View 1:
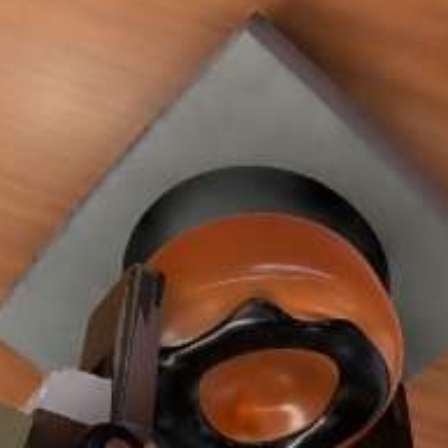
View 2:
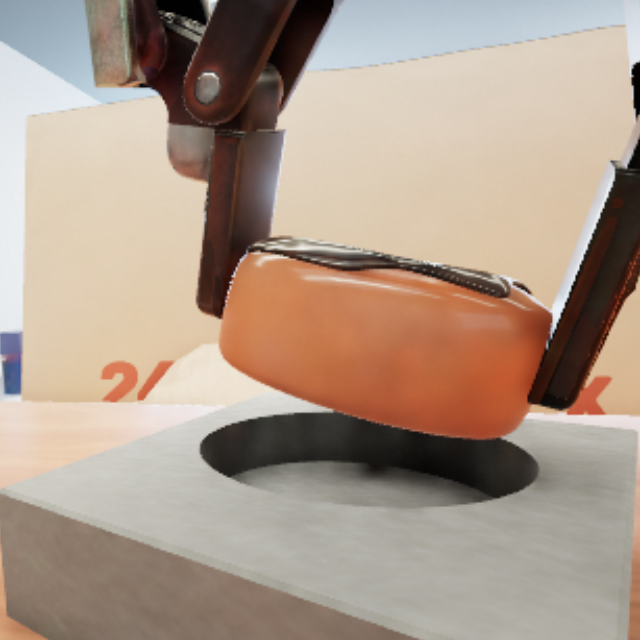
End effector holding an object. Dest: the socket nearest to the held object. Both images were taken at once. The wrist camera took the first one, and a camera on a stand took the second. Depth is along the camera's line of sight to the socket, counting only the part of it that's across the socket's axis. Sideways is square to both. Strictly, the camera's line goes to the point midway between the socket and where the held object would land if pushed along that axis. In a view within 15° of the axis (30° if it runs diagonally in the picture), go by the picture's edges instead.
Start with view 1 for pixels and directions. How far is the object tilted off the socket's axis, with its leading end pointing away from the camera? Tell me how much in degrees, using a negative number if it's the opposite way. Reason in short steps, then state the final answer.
Leading end at (249, 322)
20 mm back along its center line: (264, 381)
If it were straight, that would be at (240, 374)
The difference has a component of 4.3 px away from the camera
At about 3.91 px/mm, that's 4.3 / 3.91 = 1.1 mm
Its back end leans asin(1.1 / 20) = 3° that way, so its leading end points towards the camera
=> -3
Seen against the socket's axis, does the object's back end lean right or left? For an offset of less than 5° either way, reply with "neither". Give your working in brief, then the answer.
Leading end at (249, 322)
20 mm back along its center line: (264, 381)
If it were straight, that would be at (240, 374)
The difference has a component of 24.4 px right
At about 4.91 px/mm, that's 24.4 / 4.91 = 5.0 mm
Its back end leans asin(5.0 / 20) = 14° that way, so its leading end points left
=> Right
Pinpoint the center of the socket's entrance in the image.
(254, 293)
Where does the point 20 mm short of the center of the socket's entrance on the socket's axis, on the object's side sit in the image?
(246, 339)
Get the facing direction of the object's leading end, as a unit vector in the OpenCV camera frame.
[-0.24, -0.62, 0.75]
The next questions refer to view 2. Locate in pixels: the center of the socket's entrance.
(352, 447)
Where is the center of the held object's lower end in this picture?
(354, 386)
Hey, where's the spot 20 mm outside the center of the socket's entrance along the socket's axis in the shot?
(354, 353)
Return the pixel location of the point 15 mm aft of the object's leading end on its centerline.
(376, 316)
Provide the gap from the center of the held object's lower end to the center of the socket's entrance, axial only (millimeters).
13.1
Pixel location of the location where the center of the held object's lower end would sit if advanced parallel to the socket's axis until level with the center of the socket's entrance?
(353, 447)
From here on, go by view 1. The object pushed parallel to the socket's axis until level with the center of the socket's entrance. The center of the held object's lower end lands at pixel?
(254, 293)
